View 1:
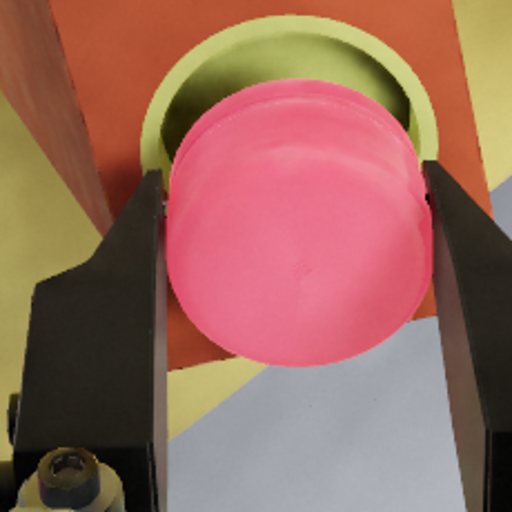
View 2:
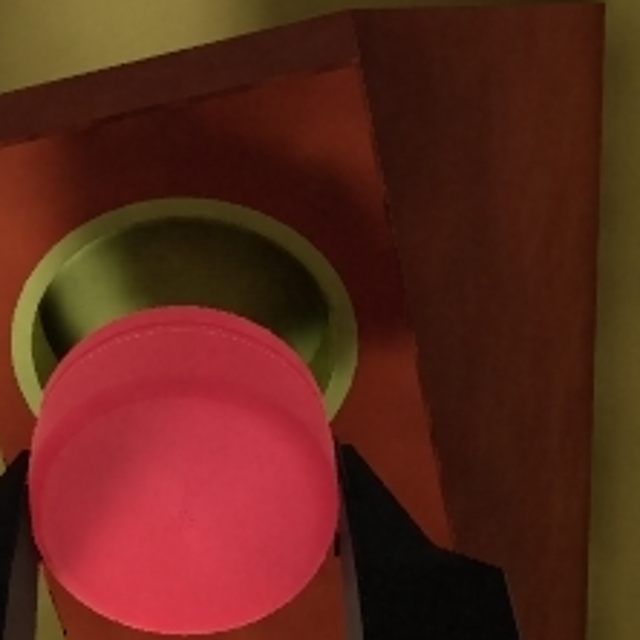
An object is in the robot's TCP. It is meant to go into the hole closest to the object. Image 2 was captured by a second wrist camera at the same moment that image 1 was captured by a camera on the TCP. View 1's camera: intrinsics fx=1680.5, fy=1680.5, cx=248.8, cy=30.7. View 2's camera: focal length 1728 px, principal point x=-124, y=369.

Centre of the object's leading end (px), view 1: x=295, y=186
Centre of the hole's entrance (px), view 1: x=289, y=152
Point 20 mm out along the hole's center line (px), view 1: x=298, y=227
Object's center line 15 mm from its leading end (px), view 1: x=301, y=255
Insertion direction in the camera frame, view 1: [-0.03, -0.40, 0.92]
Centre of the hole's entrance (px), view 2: x=181, y=349
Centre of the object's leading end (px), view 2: x=180, y=431
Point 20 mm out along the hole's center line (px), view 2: x=179, y=448
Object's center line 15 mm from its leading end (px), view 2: x=180, y=505
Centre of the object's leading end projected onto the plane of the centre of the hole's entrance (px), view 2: x=181, y=365
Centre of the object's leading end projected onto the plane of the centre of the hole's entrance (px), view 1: x=289, y=137

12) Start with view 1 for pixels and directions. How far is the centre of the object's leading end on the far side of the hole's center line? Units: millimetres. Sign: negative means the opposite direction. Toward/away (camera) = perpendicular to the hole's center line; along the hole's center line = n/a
-2.2

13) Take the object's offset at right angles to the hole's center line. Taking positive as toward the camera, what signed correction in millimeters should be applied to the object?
-2.2 mm

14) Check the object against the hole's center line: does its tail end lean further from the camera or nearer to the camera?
Further

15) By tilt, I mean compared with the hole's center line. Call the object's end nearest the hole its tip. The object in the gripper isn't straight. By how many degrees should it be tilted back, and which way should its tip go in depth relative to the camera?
4°, tip away from the camera

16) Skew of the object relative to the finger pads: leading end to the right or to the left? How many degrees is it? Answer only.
Left, 1°

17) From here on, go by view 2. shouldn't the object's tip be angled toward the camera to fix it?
yes
